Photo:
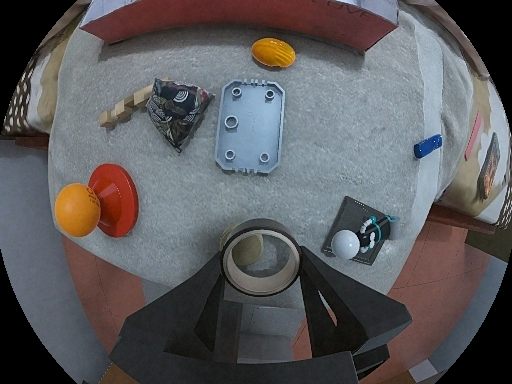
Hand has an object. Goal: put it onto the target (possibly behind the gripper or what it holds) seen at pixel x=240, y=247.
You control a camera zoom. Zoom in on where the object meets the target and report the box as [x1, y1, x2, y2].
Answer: [150, 160, 310, 320]
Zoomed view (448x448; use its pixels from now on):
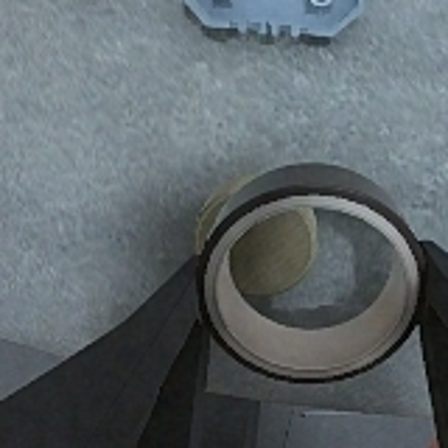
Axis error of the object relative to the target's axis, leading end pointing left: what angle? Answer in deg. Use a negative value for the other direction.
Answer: 0
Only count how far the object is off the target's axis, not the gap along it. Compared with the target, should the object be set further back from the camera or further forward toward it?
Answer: Further back
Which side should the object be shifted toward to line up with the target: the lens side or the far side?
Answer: the far side
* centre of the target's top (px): (254,246)
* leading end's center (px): (310,260)
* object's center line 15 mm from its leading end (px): (311,291)
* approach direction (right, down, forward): [0.01, -0.13, 0.99]
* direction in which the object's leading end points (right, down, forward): [0.01, -0.11, 0.99]
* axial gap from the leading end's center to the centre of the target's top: 9.5 mm
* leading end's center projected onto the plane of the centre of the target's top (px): (310,244)
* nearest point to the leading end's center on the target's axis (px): (251,262)
